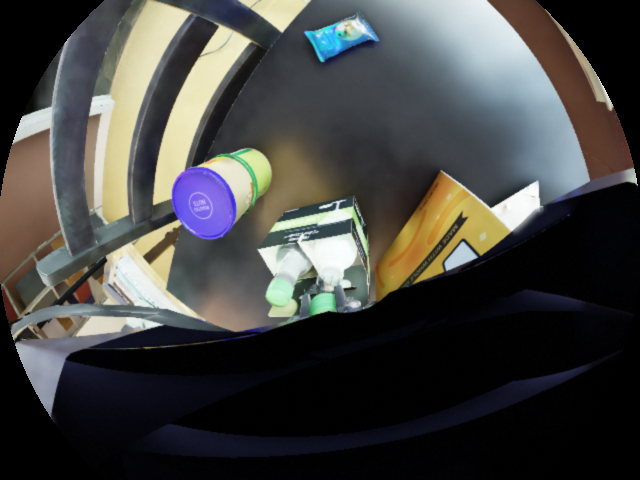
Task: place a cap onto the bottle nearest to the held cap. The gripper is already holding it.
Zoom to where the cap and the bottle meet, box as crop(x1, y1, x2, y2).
crop(290, 240, 390, 340)
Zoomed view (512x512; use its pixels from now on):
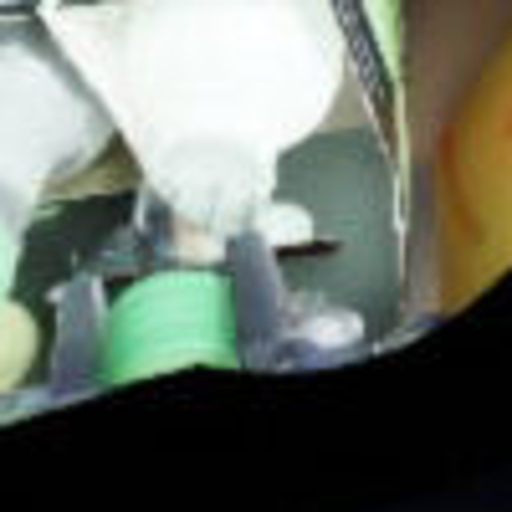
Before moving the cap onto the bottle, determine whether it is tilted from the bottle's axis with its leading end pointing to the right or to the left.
left
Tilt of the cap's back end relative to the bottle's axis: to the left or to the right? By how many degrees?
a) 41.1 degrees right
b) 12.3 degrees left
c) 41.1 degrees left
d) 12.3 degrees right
d
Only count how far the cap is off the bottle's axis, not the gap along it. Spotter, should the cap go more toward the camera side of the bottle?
Yes
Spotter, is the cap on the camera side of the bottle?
No
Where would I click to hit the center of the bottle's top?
[191, 271]
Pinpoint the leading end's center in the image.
[181, 318]
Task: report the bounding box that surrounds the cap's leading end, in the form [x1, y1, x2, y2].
[106, 267, 256, 365]
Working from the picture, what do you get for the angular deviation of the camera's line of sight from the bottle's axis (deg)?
45.1
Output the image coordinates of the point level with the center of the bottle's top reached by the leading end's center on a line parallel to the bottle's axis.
[189, 281]
